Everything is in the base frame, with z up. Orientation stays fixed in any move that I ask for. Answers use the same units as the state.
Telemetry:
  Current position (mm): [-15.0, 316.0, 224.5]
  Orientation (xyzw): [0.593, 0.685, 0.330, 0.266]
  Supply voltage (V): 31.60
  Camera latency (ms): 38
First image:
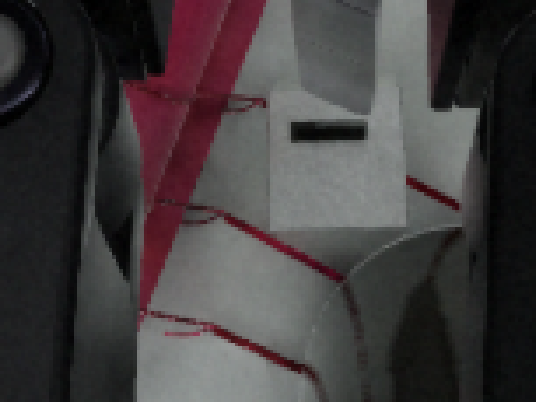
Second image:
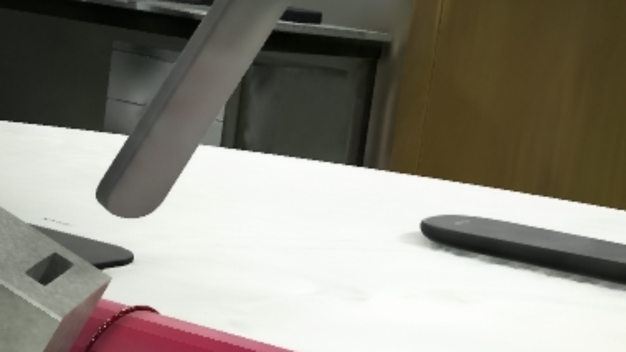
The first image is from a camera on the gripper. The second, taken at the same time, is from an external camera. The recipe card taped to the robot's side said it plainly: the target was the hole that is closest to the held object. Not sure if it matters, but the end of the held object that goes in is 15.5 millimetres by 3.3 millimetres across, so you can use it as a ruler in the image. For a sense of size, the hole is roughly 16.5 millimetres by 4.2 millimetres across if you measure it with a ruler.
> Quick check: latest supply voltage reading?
31.60 V

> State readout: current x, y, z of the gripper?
[-15.0, 316.0, 224.5]
